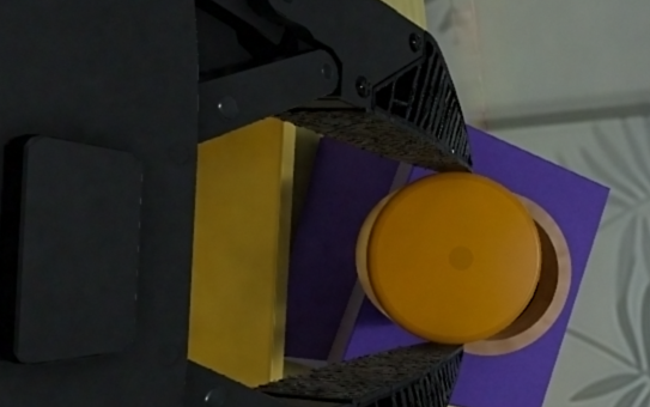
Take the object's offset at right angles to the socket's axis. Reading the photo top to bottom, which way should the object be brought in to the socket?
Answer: Toward the bottom
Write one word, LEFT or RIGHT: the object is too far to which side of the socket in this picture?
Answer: LEFT
